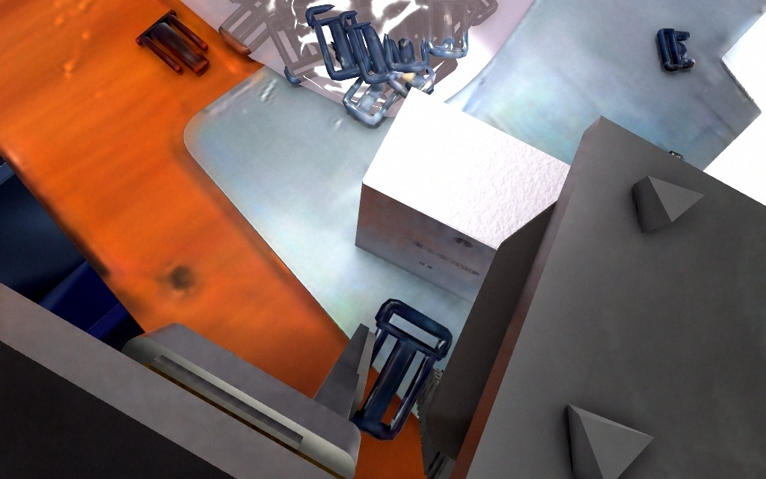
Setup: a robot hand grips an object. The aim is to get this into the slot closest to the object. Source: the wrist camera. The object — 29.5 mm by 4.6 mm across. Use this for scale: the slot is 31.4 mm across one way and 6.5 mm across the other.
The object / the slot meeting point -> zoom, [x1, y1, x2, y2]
[210, 139, 550, 479]
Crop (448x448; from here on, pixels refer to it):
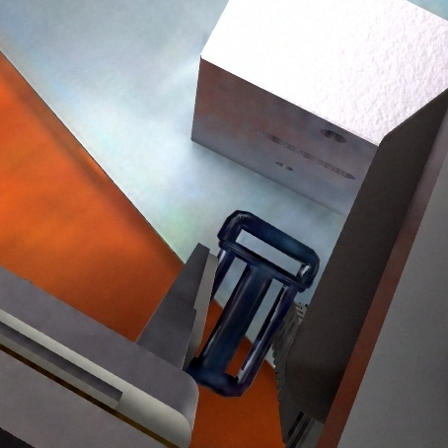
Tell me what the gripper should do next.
Tilt the object's rear end 3° to the right, pivoting on its leading end. Turn it 11° anticlockwise, as seen from its rear end. Shift the object 3.0 mm to the left. Then slide it straight in.
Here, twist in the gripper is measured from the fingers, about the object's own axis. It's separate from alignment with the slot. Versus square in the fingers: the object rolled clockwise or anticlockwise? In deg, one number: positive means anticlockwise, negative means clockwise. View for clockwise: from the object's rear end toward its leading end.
-12
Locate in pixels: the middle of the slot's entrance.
x=304, y=154
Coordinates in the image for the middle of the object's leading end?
x=280, y=230
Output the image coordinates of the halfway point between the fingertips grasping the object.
x=246, y=297
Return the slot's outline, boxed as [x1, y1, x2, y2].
[253, 128, 355, 179]
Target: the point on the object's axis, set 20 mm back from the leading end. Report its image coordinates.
x=245, y=298
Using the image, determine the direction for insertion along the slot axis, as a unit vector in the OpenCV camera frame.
[0.44, -0.88, 0.20]
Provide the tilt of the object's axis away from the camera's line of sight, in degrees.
85
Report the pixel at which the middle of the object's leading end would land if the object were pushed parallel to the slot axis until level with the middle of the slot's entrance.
x=314, y=158
